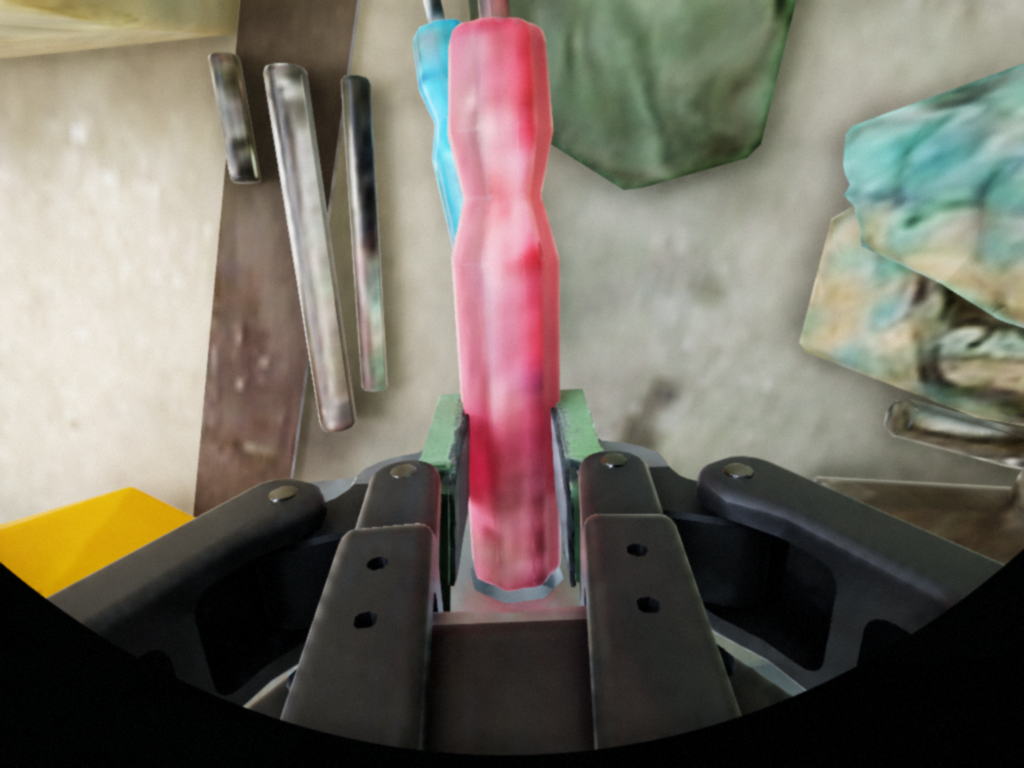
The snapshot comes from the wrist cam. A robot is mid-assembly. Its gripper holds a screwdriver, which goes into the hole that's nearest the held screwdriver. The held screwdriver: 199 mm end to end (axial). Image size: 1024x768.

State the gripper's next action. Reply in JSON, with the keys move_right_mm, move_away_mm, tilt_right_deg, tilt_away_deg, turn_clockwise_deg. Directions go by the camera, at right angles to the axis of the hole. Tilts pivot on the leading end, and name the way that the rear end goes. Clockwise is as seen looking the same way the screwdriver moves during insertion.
{"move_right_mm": -0.1, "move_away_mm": 1.6, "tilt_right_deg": 1, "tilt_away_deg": 4, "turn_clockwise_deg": 0}
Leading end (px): [516, 566]
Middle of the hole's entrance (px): [516, 573]
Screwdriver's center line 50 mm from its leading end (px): [507, 389]
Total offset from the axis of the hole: 1.6 mm
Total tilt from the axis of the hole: 4 deg
